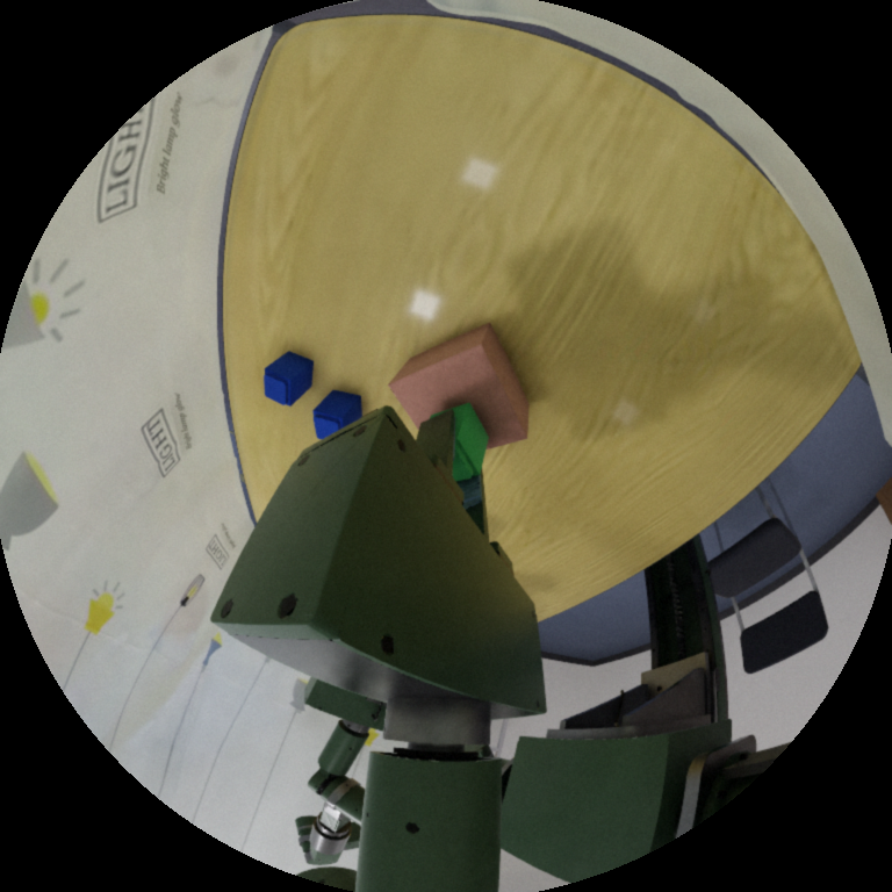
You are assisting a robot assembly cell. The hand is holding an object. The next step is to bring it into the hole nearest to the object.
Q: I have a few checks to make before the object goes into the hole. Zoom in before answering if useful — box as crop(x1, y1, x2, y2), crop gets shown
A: crop(400, 360, 520, 480)
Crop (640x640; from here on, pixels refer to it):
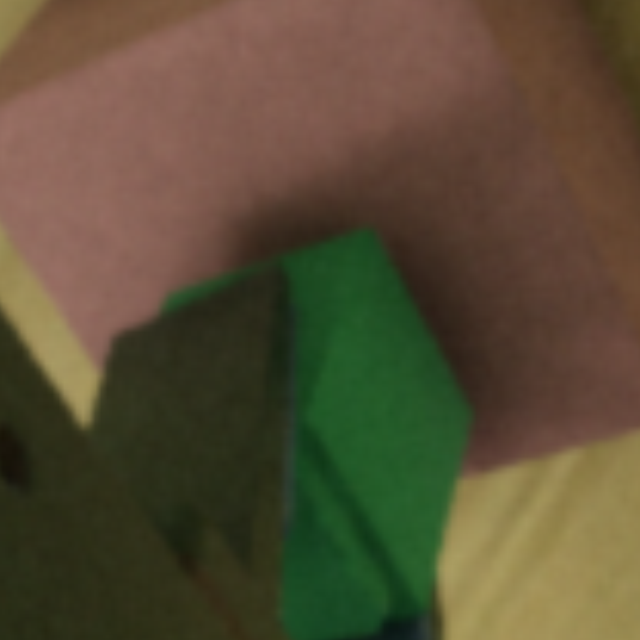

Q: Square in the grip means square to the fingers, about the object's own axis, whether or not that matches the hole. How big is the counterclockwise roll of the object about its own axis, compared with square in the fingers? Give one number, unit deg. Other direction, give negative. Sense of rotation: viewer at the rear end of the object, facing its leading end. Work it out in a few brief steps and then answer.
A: Across its leading end, its midline runs from (222, 382) to (425, 322)
Square in the fingers, that would run from (222, 382) to (425, 322)
So it's rolled about 0°
Answer: 0

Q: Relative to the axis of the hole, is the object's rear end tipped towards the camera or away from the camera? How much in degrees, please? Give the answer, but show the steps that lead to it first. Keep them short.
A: Leading end at (320, 353)
10 mm back along its center line: (304, 398)
If it were straight, that would be at (305, 397)
The difference has a component of 1.5 px away from the camera
At about 5.89 px/mm, that's 1.5 / 5.89 = 0.3 mm
Its rear end leans asin(0.3 / 10) = 2° that way, so its leading end points towards the camera
Answer: Away, 2 degrees
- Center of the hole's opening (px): (318, 359)
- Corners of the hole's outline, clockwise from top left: (161, 300), (369, 226), (475, 419), (273, 476)
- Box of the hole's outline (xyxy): [161, 226, 475, 476]
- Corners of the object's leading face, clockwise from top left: (166, 293), (371, 225), (474, 413), (275, 465)
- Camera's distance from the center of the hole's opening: 22.9 cm
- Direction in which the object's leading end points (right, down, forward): [0.25, -0.64, 0.72]
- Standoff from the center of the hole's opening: 0.8 mm
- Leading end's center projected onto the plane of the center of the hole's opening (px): (321, 350)
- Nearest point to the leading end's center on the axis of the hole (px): (317, 362)
